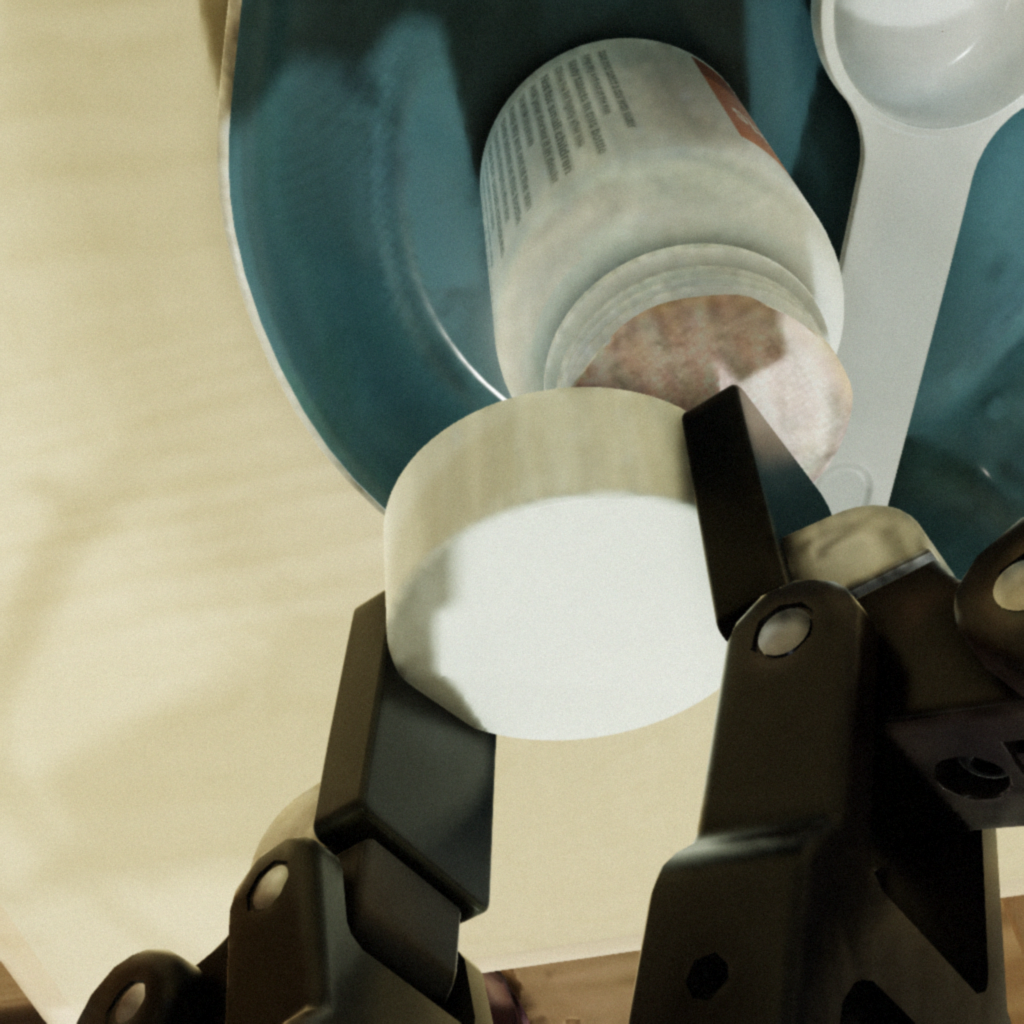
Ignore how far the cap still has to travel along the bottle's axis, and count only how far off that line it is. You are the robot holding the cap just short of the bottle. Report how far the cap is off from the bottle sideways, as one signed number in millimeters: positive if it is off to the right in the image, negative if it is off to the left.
-19.8 mm
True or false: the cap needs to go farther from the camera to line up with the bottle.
False
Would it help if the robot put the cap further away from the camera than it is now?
No
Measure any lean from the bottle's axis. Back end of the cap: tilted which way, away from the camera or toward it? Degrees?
Away from the camera, 9°
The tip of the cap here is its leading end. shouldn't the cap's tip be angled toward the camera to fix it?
no
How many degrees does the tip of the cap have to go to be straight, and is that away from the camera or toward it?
9°, away from the camera
